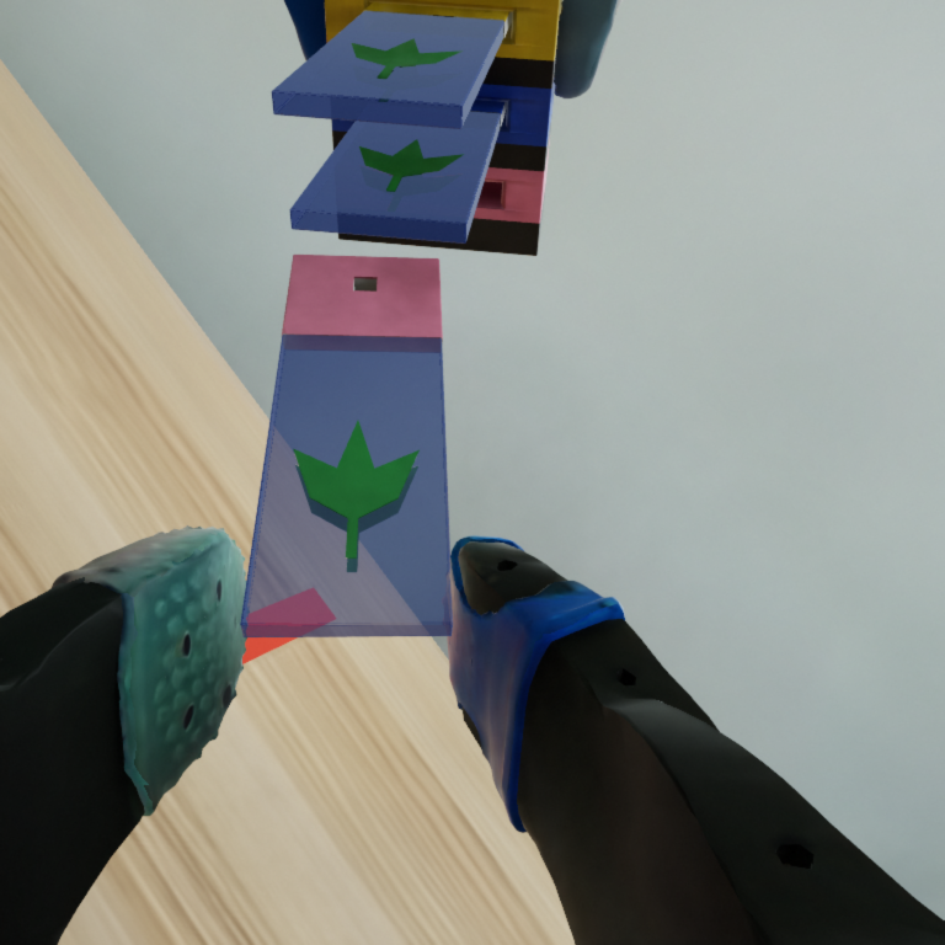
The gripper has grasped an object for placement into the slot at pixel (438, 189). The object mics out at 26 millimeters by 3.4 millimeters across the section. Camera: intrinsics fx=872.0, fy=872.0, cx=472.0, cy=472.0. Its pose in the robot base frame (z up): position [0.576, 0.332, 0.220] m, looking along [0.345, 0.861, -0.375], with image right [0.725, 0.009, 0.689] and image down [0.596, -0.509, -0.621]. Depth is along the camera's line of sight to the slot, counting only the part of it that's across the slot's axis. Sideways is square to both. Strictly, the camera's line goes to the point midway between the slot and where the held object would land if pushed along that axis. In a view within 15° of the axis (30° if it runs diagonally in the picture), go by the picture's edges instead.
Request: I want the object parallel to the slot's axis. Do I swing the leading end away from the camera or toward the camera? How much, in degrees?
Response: away, 5°

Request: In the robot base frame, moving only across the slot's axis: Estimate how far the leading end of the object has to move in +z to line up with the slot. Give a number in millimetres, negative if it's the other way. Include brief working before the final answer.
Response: Move right ≈ 6.1 mm, along [0.96, -0.05, 0.27]
Move away from the camera ≈ -4.5 mm, along [0.28, 0.17, -0.95]
z: 6.1 × 0.27 + -4.5 × -0.95 = 5.9 mm
=> +5.9

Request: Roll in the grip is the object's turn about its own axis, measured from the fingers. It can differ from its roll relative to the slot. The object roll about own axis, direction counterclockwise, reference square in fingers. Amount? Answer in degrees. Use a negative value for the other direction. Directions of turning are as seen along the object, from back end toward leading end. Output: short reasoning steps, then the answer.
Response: Across its leading end, its midline runs from (293, 261) to (439, 265)
Square in the fingers, that would run from (294, 262) to (439, 264)
So it's rolled about 1° clockwise
=> -1

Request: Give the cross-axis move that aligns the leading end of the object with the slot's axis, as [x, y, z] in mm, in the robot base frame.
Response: [4.7, -1.0, 5.9]

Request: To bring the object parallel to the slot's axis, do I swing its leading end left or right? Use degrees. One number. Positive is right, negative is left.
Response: +14

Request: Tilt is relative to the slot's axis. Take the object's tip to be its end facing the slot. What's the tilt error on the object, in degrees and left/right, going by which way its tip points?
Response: 14° left

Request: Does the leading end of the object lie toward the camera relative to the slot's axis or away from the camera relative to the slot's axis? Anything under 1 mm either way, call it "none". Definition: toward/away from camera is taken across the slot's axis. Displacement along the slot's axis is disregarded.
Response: away

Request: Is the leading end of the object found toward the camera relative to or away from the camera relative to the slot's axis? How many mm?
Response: away, 4.5 mm

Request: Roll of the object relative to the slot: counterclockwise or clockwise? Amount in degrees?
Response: clockwise, 2°

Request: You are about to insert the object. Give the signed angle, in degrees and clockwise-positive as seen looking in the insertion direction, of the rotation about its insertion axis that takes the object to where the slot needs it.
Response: -2°

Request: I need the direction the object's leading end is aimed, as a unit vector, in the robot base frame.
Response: [-0.26, 0.95, 0.19]

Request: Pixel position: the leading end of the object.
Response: (367, 263)

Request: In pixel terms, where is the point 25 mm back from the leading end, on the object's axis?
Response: (362, 355)

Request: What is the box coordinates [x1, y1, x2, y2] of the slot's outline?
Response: [375, 173, 503, 206]

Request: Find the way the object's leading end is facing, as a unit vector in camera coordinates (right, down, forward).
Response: [-0.05, -0.75, 0.66]

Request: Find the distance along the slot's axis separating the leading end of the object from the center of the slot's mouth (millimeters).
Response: 35.1 mm

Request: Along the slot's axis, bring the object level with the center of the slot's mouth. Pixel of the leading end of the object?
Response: (403, 193)

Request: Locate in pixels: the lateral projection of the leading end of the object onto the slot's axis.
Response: (407, 259)
